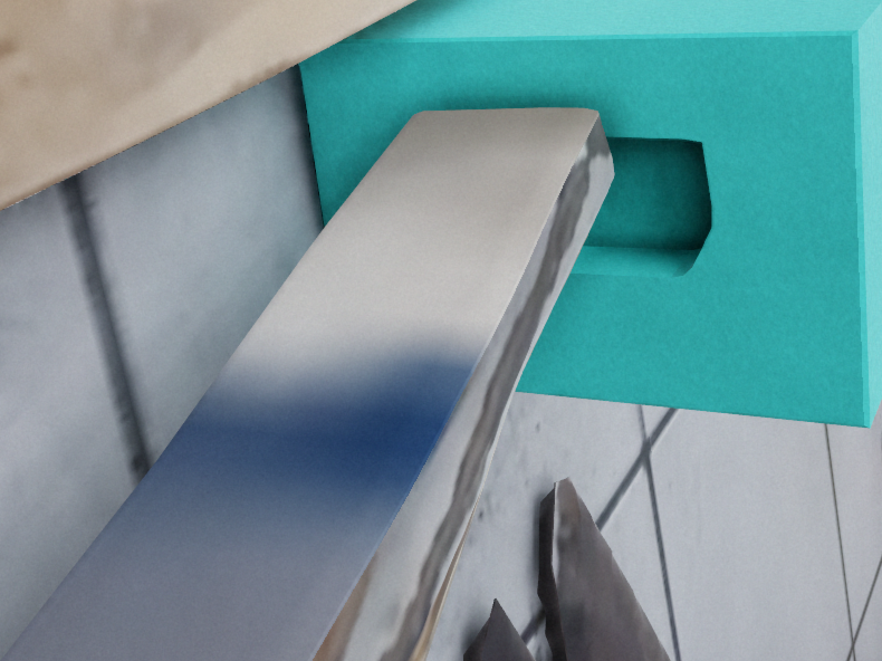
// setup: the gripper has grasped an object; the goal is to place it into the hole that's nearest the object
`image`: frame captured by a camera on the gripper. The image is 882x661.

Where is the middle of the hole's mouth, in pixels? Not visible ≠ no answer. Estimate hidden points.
(601,206)
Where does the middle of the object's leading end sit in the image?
(515,161)
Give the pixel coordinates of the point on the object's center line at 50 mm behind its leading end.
(406,361)
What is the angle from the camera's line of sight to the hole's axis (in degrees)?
28°
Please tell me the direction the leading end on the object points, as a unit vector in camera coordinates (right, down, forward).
[0.33, -0.56, 0.76]
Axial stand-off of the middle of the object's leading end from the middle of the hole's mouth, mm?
4 mm
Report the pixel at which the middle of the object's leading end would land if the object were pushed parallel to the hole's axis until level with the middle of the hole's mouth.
(523,154)
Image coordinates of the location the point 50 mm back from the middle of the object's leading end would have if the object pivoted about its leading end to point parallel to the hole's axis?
(368,275)
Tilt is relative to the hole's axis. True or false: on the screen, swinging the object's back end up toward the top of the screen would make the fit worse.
False
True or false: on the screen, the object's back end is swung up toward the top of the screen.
False
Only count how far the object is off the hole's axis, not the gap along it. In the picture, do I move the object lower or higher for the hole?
Move it lower in the picture.
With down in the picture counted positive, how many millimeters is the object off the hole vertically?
-7 mm
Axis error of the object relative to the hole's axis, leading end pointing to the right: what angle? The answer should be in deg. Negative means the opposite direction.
-5
